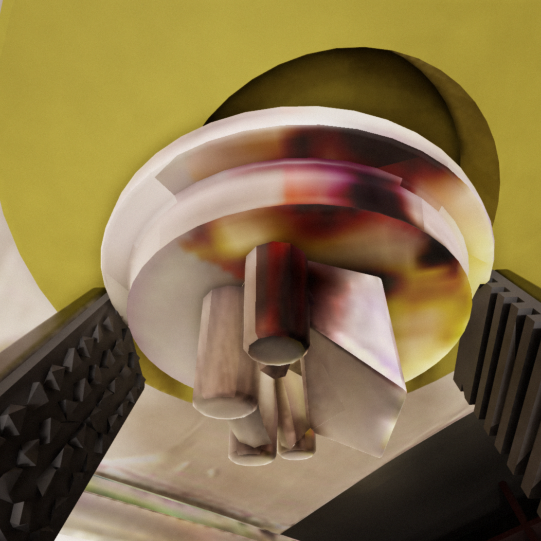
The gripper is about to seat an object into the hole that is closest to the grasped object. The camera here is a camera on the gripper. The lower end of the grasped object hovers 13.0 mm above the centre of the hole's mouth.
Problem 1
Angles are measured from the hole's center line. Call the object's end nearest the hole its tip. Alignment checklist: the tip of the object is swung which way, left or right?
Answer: right

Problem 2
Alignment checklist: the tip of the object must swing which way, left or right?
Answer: left

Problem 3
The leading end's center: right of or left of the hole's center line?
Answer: left

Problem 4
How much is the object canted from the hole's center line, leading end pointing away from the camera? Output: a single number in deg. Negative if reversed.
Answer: -10

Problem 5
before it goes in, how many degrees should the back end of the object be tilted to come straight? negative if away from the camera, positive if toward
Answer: +10°
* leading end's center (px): x=297, y=288
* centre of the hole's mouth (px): x=337, y=245
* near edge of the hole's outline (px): x=283, y=62
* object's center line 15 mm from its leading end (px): x=300, y=355
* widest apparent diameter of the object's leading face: 377 px
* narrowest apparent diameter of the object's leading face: 268 px
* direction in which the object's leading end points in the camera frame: [-0.02, -0.79, 0.61]
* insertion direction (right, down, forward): [-0.13, -0.64, 0.76]
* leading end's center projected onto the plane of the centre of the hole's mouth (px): x=288, y=252
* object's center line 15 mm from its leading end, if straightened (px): x=310, y=342
